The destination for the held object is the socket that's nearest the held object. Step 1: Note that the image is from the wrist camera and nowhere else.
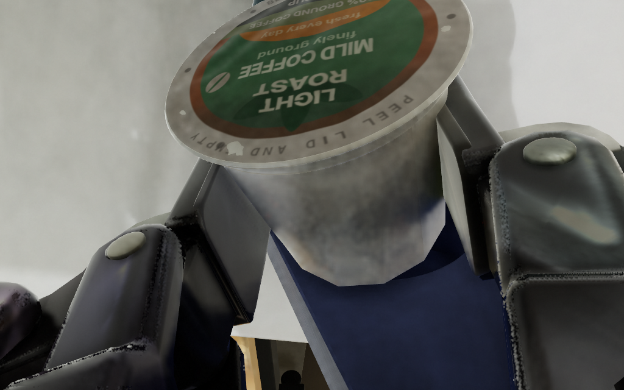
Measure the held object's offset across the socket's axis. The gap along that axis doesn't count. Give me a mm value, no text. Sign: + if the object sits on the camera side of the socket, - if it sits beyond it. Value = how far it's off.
9.8
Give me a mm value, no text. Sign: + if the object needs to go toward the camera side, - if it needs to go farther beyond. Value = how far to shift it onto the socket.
-9.8
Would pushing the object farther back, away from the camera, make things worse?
No
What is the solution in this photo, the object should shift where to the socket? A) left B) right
B
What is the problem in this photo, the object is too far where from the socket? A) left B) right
A
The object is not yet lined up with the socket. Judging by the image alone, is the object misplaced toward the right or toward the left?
Toward the left
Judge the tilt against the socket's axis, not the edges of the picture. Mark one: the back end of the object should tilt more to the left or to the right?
right
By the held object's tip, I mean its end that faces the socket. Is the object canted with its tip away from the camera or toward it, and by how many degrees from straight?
Tip away from the camera, 15°
